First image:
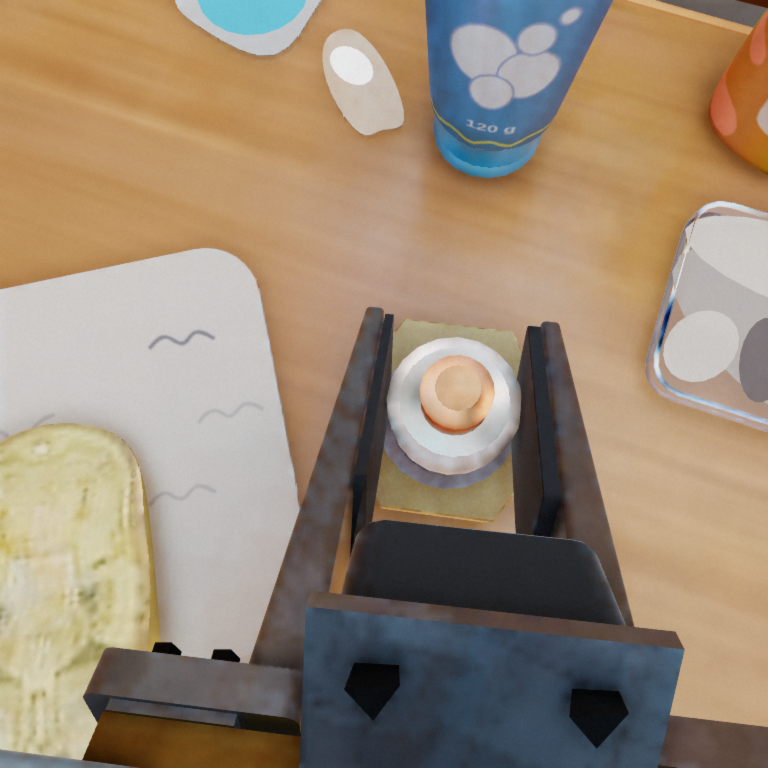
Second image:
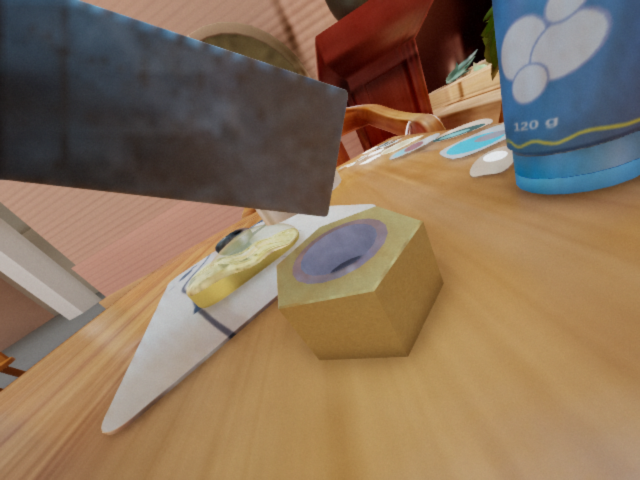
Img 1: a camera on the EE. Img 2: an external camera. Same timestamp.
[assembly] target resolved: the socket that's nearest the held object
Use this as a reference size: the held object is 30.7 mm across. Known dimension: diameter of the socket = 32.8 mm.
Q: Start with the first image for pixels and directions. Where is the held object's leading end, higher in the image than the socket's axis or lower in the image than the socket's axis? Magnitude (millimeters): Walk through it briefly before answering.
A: Bottom at (451, 413), socket at (447, 416)
Gap along the axis ≈ 22.5 mm
Pushed straight in, it lands at (446, 425)
Its miss has a component of 9.1 px toward the bottom of the picture
Scale that way ≈ 3.45 px/mm
Offset = 9.1 / 3.45 = 2.6 mm
=> Lower, 2.6 mm
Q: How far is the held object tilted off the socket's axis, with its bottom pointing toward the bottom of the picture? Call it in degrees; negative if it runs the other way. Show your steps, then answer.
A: Bottom at (451, 413)
30 mm back along its center line: (456, 393)
If it were straight, that would be at (460, 390)
The difference has a component of 2.4 px toward the bottom of the picture
At about 4.68 px/mm, that's 2.4 / 4.68 = 0.5 mm
Its tail end leans asin(0.5 / 30) = 1° that way, so its bottom points toward the top of the picture
=> -1
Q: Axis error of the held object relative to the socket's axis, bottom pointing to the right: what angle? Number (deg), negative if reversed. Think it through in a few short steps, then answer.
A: Bottom at (451, 413)
30 mm back along its center line: (456, 393)
If it were straight, that would be at (460, 390)
The difference has a component of 4.1 px to the left
At about 4.78 px/mm, that's 4.1 / 4.78 = 0.9 mm
Its tail end leans asin(0.9 / 30) = 2° that way, so its bottom points to the right
=> 2
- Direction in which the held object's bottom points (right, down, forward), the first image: [0.06, 0.19, 0.98]
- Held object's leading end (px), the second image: (302, 201)
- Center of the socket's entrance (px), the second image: (336, 246)
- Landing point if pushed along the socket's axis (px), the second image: (330, 250)
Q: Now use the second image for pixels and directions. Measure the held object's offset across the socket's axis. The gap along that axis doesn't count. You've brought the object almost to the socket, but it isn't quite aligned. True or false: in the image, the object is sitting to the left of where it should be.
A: True
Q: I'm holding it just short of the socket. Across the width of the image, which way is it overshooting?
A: To the left.
